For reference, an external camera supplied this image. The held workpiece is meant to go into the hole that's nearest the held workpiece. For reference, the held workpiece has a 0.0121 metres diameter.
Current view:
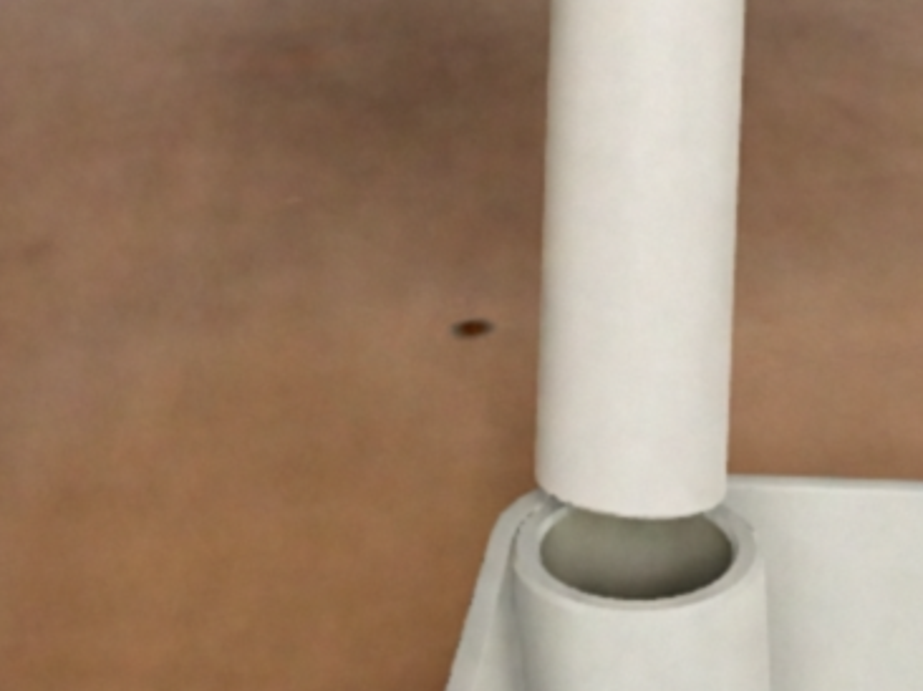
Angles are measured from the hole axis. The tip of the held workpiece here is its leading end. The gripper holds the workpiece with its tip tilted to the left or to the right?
The tip is tilted to the left.

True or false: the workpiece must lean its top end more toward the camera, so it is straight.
True

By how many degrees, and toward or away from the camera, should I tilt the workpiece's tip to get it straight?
11 degrees, away from the camera.
